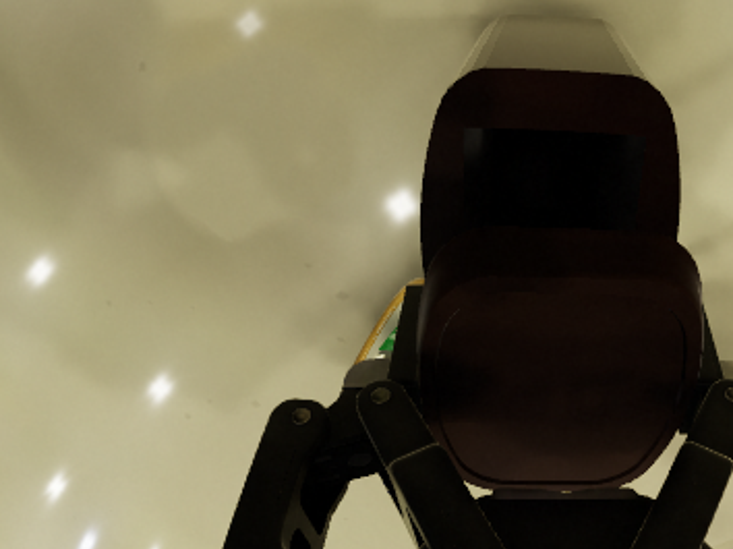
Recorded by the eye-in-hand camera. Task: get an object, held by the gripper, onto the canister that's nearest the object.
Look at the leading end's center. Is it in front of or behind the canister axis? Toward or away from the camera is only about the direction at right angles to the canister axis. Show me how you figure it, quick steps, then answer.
Leading end at (555, 370), canister at (548, 249)
Gap along the axis ≈ 13.1 mm
Pushed straight on, it lands at (555, 340)
Its miss has a component of 91.1 px away from the viewer
Scale that way ≈ 3.16 px/mm
Offset = 91.1 / 3.16 = 28.8 mm
So: Behind

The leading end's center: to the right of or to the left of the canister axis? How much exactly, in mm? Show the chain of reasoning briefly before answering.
Leading end at (555, 370), canister at (548, 249)
Gap along the axis ≈ 13.1 mm
Pushed straight on, it lands at (555, 340)
Its miss has a component of 5.5 px to the right
Scale that way ≈ 3.78 px/mm
Offset = 5.5 / 3.78 = 1.5 mm
So: Right, 1.5 mm

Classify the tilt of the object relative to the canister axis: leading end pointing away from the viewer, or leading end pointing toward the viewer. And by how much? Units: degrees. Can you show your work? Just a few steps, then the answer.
Leading end at (555, 370)
10 mm back along its center line: (556, 402)
If it were straight, that would be at (556, 396)
The difference has a component of 6.9 px away from the viewer
At about 2.94 px/mm, that's 6.9 / 2.94 = 2.3 mm
Its rear end leans asin(2.3 / 10) = 13° that way, so its leading end points toward the viewer
So: Toward, 13°

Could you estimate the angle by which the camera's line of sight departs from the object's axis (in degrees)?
53°

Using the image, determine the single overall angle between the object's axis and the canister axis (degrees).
14°
